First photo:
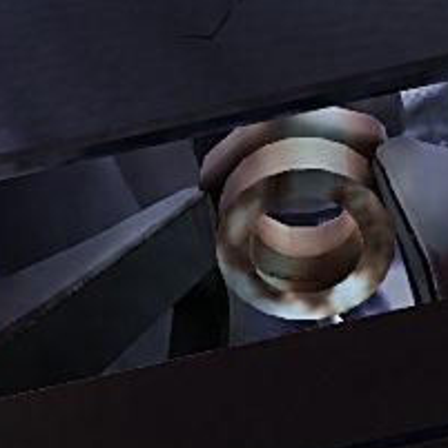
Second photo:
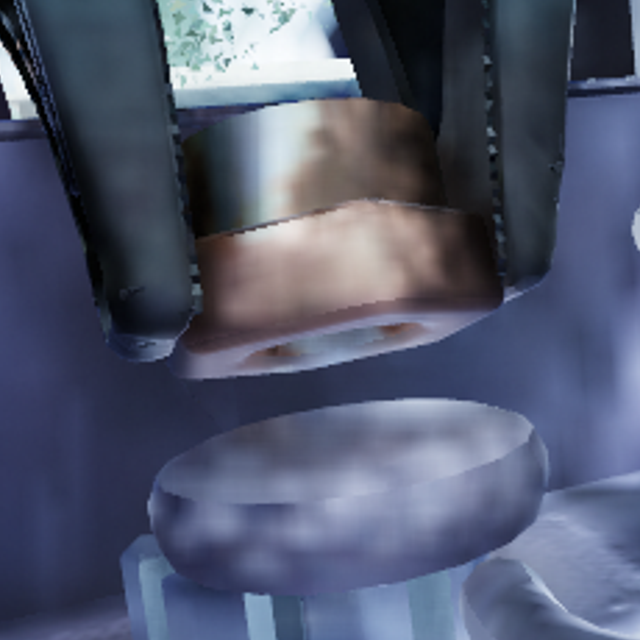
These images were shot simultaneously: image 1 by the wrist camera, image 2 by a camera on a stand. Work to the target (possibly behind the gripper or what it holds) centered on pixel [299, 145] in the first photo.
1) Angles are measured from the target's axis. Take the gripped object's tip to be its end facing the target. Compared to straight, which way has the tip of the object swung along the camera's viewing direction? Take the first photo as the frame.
Away from the camera
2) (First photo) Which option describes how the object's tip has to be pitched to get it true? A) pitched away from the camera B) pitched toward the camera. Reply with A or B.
B
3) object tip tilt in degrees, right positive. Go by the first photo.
2
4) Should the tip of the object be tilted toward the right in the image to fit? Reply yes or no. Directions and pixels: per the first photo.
no
